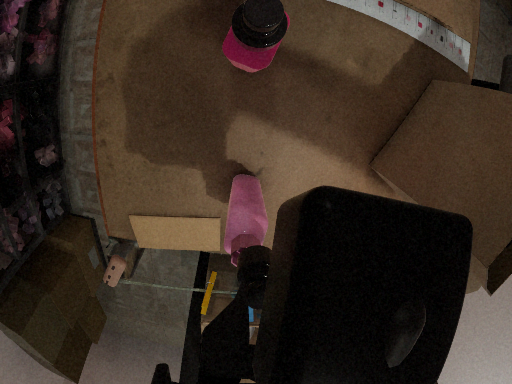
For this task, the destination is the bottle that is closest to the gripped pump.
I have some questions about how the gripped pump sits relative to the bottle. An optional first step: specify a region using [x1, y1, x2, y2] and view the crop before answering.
[210, 220, 330, 340]
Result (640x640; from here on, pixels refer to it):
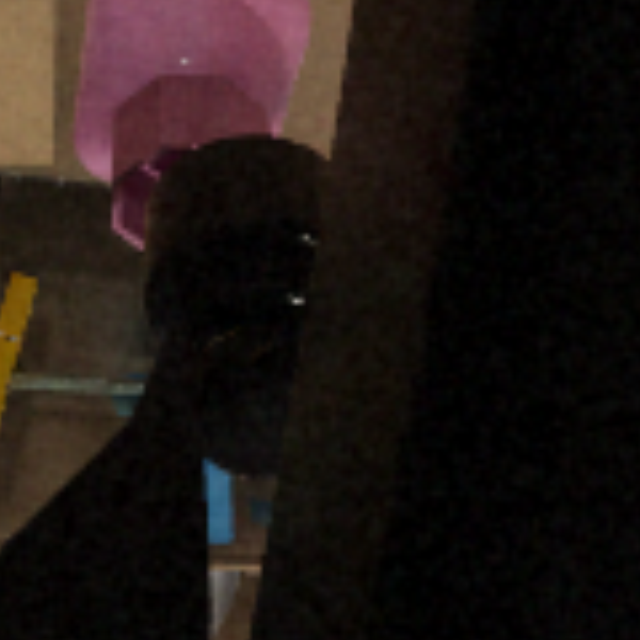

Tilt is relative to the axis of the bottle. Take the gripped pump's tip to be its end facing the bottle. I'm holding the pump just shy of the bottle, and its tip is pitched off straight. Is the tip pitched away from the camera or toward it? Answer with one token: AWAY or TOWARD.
AWAY

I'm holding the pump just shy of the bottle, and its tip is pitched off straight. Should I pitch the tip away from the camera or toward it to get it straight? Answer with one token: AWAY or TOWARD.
TOWARD

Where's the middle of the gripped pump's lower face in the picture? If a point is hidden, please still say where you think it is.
(249, 220)

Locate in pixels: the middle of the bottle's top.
(192, 207)

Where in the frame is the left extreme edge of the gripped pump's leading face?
(144, 226)

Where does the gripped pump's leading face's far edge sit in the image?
(252, 298)

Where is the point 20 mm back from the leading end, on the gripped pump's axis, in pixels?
(257, 298)

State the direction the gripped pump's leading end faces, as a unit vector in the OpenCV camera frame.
[-0.06, -0.35, 0.94]

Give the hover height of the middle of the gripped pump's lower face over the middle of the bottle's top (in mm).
4.2

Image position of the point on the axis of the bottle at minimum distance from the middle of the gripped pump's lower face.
(192, 224)

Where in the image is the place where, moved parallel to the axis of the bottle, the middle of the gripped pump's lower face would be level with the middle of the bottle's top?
(248, 203)

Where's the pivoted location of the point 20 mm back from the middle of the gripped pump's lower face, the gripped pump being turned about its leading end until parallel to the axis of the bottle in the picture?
(256, 309)
